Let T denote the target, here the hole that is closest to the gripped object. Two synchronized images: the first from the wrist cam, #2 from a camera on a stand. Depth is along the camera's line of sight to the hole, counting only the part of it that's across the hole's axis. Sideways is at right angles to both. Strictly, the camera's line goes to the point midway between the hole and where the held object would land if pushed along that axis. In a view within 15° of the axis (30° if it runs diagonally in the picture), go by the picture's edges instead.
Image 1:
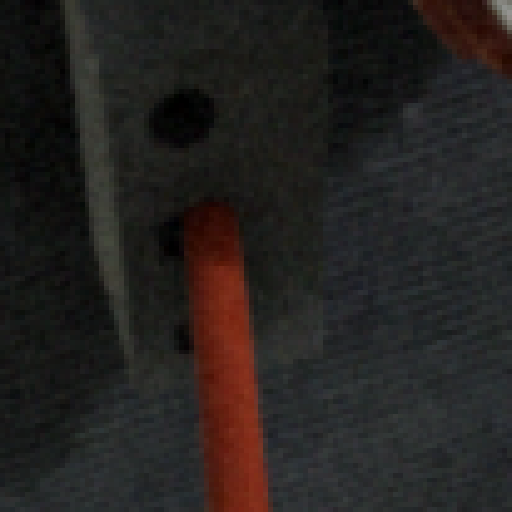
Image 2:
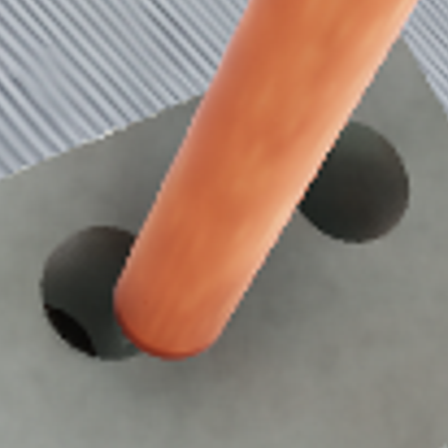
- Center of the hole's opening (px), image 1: x=190, y=235
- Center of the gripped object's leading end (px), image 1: x=209, y=218
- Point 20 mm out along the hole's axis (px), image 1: x=220, y=321
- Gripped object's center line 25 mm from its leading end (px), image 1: x=221, y=333
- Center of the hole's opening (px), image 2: x=108, y=292
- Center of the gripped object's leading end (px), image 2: x=167, y=309
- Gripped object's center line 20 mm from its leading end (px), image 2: x=236, y=179
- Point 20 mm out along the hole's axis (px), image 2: x=197, y=202
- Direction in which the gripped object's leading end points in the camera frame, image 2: [-0.22, 0.49, 0.84]
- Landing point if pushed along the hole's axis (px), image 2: x=164, y=312
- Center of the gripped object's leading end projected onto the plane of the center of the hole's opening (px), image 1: x=208, y=215
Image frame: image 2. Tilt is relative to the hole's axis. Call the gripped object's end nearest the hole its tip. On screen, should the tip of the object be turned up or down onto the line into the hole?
up
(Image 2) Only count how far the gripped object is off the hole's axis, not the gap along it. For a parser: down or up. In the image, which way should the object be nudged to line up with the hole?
up
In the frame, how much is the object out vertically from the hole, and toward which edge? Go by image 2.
1 mm, toward the bottom edge
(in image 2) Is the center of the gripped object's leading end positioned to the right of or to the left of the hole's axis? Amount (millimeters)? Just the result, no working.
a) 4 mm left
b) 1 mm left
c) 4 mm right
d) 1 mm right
c
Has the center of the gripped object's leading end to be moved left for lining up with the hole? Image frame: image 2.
Yes
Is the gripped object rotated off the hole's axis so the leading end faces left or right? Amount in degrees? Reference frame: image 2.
5.0 deg right
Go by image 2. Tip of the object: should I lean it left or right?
Left.
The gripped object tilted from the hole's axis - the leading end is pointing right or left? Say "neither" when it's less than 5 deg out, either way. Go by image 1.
Right
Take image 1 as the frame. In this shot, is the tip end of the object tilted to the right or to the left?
It's tilted to the right.
